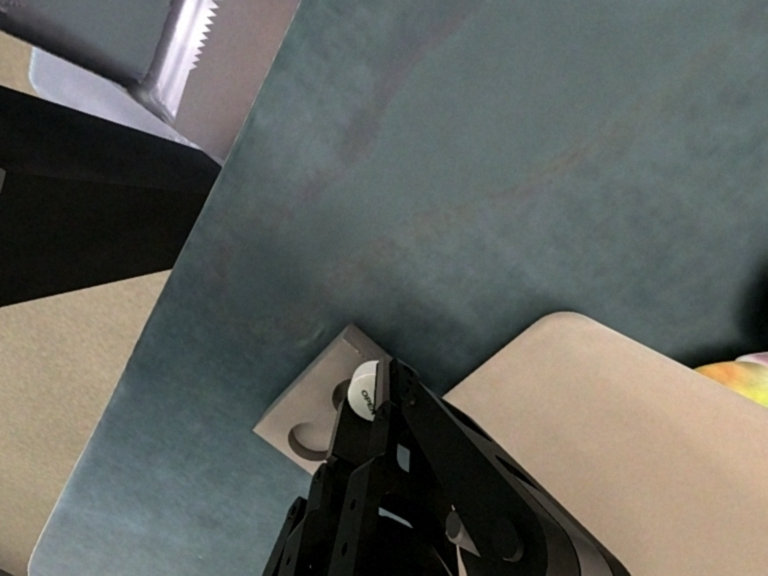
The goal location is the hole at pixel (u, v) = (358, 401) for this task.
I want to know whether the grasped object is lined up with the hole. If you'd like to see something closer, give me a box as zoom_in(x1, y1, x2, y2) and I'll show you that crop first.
zoom_in(330, 320, 530, 520)
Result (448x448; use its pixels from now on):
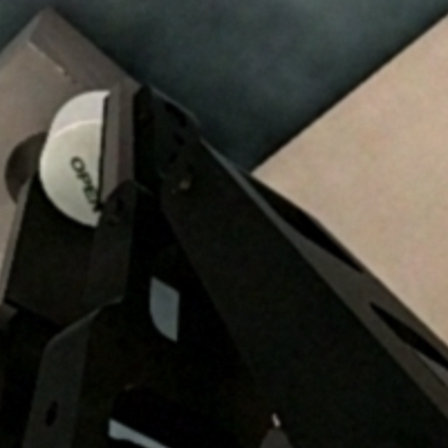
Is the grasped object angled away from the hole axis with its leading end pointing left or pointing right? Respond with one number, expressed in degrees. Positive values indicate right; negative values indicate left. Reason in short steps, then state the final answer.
Leading end at [108, 142]
10 mm back along its center line: [102, 167]
If it were straight, that would be at [103, 167]
The difference has a component of 0.9 px left
At about 3.9 px/mm, that's 0.9 / 3.9 = 0.2 mm
Its tail end leans asin(0.2 / 10) = 1° that way, so its leading end points right
=> 1
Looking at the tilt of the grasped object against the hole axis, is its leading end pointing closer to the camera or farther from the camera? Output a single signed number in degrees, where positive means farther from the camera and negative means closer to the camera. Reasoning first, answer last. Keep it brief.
If it were straight, the grasped object would be seen about 38° from end-on
It's seen about 38° from end-on
Its tail end leans 38 - 38 = 0°
=> 0
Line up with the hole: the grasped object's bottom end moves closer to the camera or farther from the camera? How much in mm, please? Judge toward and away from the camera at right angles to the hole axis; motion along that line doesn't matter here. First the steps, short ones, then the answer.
Leading end at [108, 142], hole at [63, 181]
Gap along the axis ≈ 4.7 mm
Pushed straight in, it lands at [109, 131]
Its miss has a component of 60.0 px closer to the camera
Scale that way ≈ 2.9 px/mm
Offset = 60.0 / 2.9 = 20.7 mm
=> farther, 20.7 mm
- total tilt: 1°
